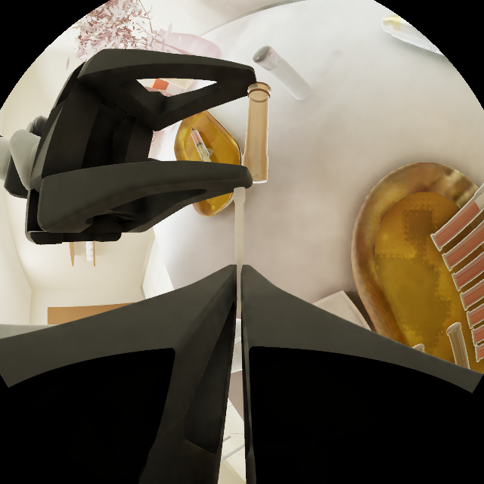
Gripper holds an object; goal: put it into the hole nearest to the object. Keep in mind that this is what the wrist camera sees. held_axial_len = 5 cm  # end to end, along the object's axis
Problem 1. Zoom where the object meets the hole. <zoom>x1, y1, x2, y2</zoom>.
<zoom>180, 160, 290, 270</zoom>
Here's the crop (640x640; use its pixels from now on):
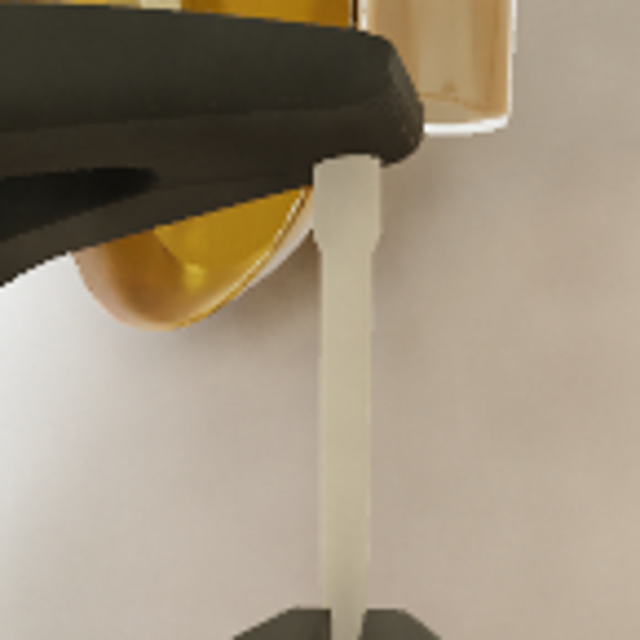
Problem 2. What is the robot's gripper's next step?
Swing the object's back end 10.0° closer to the camera, pivoting on its leading end. Move the object 5.0 mm right. Then guide it straight in.
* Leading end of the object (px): [347, 152]
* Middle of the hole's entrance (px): [432, 111]
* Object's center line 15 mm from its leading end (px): [345, 397]
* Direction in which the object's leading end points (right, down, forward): [0.01, -0.97, -0.25]
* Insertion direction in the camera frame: [0.03, -1.00, -0.08]
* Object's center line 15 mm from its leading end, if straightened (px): [340, 402]
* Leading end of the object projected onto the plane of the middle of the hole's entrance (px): [348, 109]
